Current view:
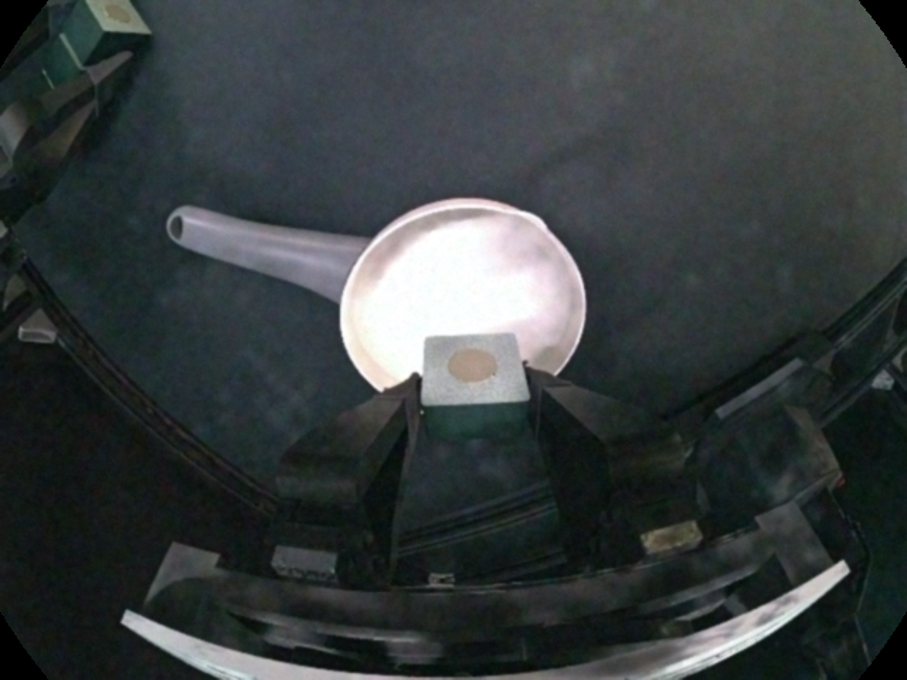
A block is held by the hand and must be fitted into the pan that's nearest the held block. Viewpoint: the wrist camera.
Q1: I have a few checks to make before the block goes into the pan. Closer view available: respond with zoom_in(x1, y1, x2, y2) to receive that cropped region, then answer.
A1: zoom_in(230, 20, 660, 450)
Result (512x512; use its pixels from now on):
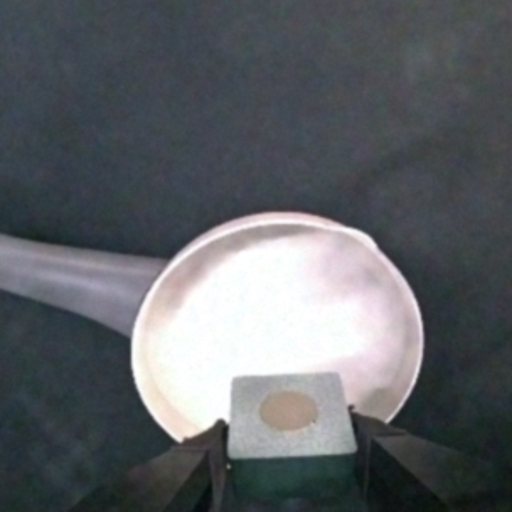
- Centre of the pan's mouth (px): [282, 368]
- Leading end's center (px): [285, 396]
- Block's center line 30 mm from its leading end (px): [291, 461]
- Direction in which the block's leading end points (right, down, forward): [-0.02, -0.64, 0.77]
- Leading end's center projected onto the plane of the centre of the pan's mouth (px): [282, 368]
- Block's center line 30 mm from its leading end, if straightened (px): [293, 457]

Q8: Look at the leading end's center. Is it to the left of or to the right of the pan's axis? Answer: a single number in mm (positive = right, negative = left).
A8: -0.1

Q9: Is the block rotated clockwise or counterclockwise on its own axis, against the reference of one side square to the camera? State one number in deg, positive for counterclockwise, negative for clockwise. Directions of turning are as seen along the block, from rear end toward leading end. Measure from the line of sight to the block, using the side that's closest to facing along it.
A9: -3

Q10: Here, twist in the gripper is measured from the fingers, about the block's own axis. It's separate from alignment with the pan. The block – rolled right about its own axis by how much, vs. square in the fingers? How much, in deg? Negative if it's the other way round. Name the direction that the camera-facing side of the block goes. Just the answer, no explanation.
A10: +1

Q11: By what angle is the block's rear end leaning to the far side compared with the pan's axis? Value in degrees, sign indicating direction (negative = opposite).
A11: +4

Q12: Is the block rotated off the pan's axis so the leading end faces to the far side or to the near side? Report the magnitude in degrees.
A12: Near side, 4 degrees

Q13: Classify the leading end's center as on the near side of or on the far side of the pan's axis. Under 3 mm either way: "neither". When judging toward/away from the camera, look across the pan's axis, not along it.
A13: neither

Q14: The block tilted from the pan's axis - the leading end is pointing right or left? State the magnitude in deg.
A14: Right, 1 degree
